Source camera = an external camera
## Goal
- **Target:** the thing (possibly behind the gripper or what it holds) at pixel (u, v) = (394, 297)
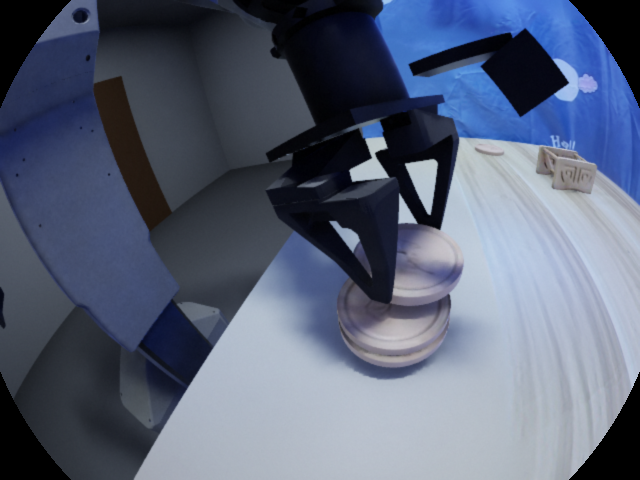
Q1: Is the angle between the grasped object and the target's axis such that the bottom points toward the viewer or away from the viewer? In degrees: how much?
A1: toward, 0.6°
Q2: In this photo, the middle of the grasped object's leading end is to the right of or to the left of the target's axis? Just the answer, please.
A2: right
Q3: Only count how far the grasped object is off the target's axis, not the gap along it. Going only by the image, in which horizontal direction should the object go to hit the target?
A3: Leftward
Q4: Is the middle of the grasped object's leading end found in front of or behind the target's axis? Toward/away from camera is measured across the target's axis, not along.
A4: behind
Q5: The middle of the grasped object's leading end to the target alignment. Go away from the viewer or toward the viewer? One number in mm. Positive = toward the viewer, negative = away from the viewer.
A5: 23.5
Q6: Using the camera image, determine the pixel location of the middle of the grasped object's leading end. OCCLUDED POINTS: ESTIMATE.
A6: (407,262)
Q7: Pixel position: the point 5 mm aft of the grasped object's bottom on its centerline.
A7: (408,257)
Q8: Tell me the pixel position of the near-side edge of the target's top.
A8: (388,349)
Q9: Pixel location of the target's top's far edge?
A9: (396,258)
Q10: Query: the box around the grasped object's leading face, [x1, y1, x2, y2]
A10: [353, 231, 461, 306]
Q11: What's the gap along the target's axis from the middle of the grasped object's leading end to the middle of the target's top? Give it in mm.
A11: 10.8 mm
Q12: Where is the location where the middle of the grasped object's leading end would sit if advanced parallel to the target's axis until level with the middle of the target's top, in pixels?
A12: (407,273)
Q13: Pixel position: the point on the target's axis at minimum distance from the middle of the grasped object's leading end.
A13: (394,286)
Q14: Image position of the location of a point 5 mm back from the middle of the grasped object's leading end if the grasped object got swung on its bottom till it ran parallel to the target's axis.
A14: (408,257)
